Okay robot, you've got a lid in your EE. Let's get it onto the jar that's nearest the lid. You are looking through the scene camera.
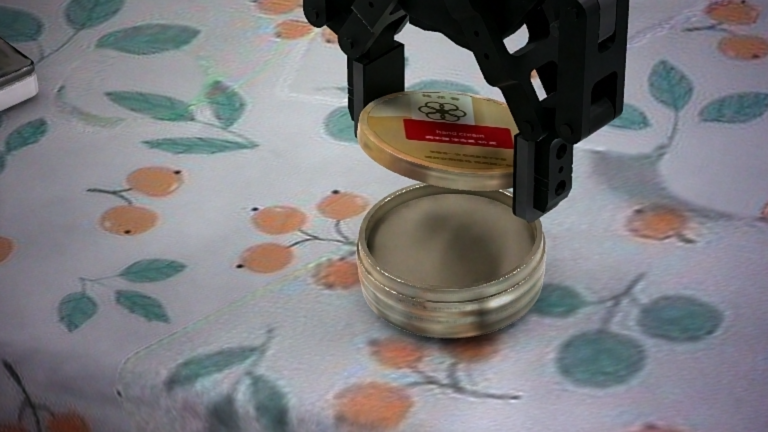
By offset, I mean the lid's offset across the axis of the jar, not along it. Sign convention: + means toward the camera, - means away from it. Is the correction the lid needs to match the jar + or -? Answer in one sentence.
The correction is -.

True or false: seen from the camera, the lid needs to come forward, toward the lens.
False

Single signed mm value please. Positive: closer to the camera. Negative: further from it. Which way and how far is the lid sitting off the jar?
2

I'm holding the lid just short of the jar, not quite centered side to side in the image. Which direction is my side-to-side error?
Rightward.

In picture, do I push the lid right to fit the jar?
No

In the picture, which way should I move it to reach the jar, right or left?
left

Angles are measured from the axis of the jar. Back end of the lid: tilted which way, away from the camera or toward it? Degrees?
Away from the camera, 11°

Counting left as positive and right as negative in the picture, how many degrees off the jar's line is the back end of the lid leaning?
-9°

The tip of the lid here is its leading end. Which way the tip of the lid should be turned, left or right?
It should be turned to the right.
